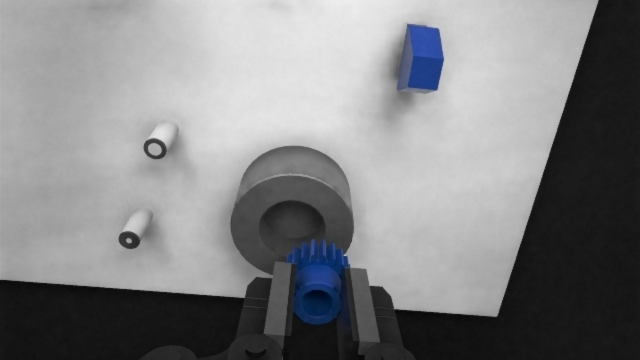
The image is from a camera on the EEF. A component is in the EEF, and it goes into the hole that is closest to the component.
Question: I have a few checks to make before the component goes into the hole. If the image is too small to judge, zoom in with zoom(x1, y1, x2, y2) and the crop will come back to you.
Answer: zoom(230, 170, 420, 360)
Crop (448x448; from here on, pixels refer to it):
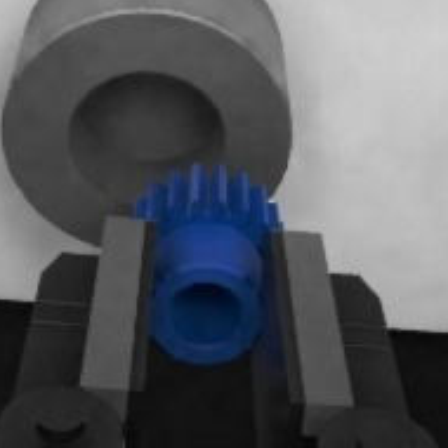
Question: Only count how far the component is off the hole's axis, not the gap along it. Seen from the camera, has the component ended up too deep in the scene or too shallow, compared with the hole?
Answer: Too deep
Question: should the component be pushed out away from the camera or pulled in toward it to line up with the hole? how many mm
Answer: pulled in toward the camera, 7.0 mm
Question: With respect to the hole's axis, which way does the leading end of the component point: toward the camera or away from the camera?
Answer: away
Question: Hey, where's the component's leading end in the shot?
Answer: (205, 232)
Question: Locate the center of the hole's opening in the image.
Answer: (146, 140)
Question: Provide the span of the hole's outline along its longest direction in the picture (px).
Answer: 159
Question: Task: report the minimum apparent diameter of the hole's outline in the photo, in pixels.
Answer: 134
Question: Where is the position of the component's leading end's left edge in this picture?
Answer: (126, 230)
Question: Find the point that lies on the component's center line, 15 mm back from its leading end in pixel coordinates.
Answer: (205, 290)
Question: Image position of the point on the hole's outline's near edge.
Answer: (148, 71)
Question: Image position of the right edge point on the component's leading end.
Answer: (283, 235)
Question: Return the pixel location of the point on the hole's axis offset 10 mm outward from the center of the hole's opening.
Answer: (143, 178)
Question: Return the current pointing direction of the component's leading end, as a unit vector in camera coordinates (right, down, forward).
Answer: [-0.01, -0.36, 0.93]
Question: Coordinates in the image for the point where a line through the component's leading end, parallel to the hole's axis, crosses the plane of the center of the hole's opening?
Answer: (205, 181)
